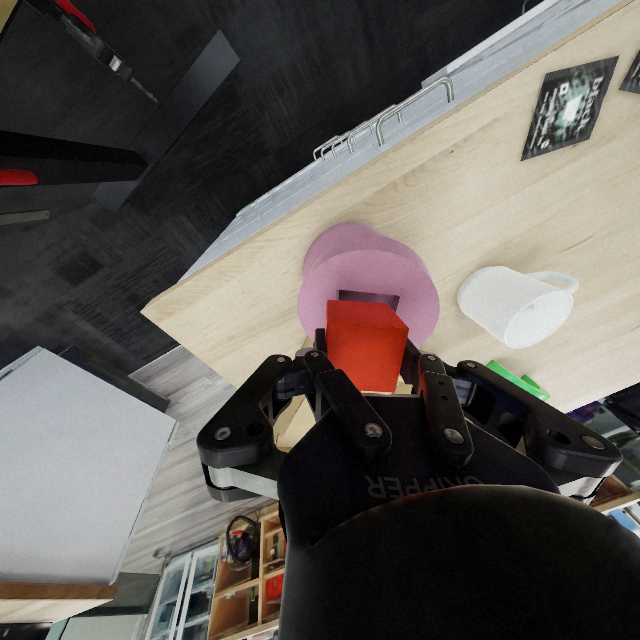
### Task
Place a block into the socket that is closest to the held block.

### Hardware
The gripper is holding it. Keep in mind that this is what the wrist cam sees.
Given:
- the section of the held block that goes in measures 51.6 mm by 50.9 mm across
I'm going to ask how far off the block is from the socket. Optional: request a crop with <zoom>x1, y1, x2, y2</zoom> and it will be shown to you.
<zoom>260, 240, 440, 420</zoom>
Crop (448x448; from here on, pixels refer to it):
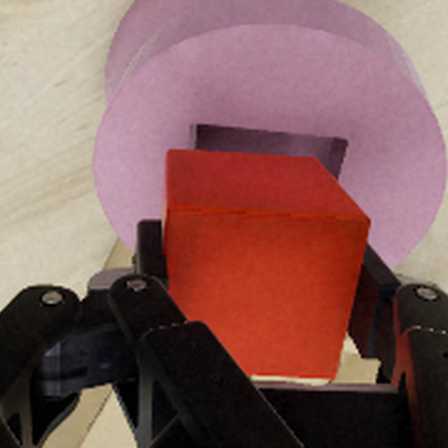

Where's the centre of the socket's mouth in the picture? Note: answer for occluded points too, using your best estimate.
[257, 192]

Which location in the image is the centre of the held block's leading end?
[233, 220]

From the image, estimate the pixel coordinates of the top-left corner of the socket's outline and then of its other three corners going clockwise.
[188, 122], [349, 139], [318, 253], [182, 235]

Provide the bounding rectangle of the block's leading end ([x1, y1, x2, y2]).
[156, 146, 318, 287]

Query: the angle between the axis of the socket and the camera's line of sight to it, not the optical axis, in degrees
37.5°

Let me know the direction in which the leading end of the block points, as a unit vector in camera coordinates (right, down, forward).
[0.03, -0.37, 0.93]

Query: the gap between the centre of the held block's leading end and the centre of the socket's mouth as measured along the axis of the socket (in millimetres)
14.7 mm

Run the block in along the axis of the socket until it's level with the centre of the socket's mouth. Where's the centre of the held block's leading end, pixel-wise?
[236, 195]

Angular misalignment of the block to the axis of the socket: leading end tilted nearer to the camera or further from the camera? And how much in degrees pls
further, 17.2°

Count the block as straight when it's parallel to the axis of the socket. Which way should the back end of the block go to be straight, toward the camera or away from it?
Away from the camera, by 17.2°.

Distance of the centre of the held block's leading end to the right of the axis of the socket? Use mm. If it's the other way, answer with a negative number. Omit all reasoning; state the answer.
-7.5

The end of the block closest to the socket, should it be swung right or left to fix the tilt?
It should be swung right.

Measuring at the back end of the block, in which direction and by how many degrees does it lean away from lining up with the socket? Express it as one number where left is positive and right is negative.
-9.5°

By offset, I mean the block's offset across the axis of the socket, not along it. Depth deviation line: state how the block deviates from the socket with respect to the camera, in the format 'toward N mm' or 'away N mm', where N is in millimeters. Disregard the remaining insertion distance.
away 2.4 mm

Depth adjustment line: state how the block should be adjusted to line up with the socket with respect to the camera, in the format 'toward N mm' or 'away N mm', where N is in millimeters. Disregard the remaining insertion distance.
toward 2.4 mm
